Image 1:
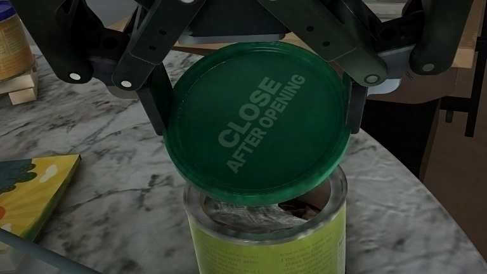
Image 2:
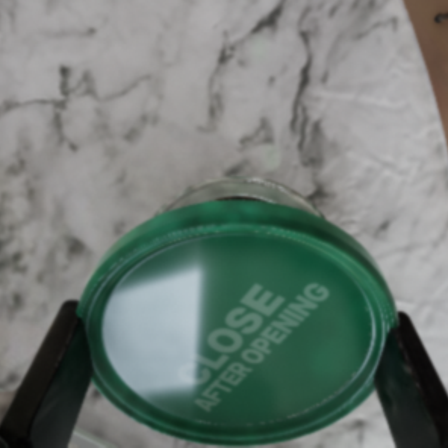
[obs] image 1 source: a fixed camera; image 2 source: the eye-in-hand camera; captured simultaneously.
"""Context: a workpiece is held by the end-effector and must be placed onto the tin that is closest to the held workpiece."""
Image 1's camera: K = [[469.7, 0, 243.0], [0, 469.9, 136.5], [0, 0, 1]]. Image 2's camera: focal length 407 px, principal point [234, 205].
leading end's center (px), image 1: [256, 119]
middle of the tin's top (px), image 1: [263, 183]
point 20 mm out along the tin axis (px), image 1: [260, 150]
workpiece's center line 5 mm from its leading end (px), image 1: [255, 113]
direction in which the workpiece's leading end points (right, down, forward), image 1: [0.10, 0.52, 0.85]
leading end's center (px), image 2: [236, 334]
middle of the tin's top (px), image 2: [238, 286]
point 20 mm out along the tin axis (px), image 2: [237, 300]
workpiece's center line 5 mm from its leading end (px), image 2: [236, 348]
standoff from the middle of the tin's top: 40.2 mm
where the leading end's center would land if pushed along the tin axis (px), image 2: [237, 296]
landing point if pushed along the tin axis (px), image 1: [263, 187]
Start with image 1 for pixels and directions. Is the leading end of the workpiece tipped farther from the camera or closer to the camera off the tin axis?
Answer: farther
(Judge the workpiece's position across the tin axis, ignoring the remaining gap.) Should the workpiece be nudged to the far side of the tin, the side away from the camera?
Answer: Yes
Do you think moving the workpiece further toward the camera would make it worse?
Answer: Yes
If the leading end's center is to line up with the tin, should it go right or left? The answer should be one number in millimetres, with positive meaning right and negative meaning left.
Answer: 0.4
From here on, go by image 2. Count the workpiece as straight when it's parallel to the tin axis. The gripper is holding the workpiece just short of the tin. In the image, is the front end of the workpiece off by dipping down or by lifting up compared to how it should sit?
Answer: up
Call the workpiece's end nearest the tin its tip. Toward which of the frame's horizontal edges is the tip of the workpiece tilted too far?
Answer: Toward the top edge
